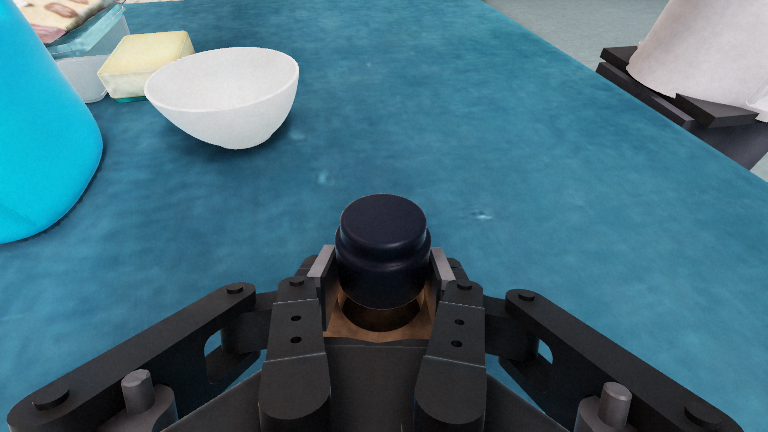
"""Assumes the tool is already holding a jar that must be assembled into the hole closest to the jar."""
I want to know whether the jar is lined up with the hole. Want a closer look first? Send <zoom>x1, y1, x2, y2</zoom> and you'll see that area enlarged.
<zoom>270, 180, 490, 400</zoom>
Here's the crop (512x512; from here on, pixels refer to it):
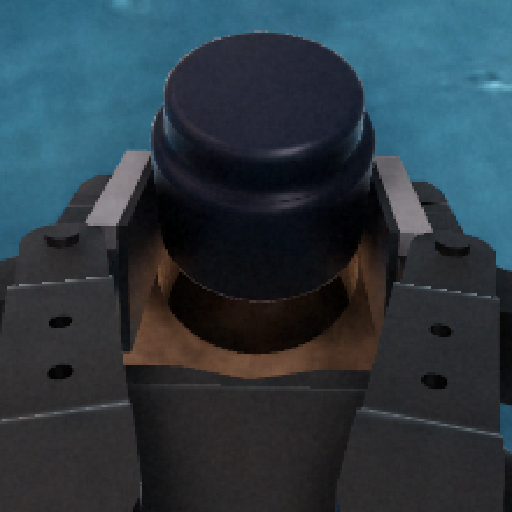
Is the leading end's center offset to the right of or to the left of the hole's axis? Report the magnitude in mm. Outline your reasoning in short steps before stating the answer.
Leading end at (261, 222), hole at (257, 258)
Gap along the axis ≈ 9.4 mm
Pushed straight in, it lands at (261, 248)
Its miss has a component of 3.7 px to the right
Scale that way ≈ 4.86 px/mm
Offset = 3.7 / 4.86 = 0.8 mm
Answer: right, 0.8 mm
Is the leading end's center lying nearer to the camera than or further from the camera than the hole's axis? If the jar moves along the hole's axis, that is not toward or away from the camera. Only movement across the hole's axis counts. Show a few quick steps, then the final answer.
Leading end at (261, 222), hole at (257, 258)
Gap along the axis ≈ 9.4 mm
Pushed straight in, it lands at (261, 248)
Its miss has a component of 10.0 px further from the camera
Scale that way ≈ 4.22 px/mm
Offset = 10.0 / 4.22 = 2.4 mm
Answer: further
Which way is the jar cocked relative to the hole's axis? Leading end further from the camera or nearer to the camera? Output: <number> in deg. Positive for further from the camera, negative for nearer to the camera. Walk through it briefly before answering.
Leading end at (261, 222)
30 mm back along its center line: (263, 106)
If it were straight, that would be at (260, 122)
The difference has a component of 17.4 px further from the camera
At about 4.31 px/mm, that's 17.4 / 4.31 = 4.0 mm
Its rear end leans asin(4.0 / 30) = 8° that way, so its leading end points nearer to the camera
Answer: -8
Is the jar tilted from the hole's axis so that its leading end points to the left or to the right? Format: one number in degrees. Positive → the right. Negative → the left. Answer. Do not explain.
-1
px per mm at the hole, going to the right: 4.9
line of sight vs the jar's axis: 42°
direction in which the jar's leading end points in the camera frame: [-0.02, 0.79, 0.62]
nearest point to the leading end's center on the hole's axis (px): (257, 232)
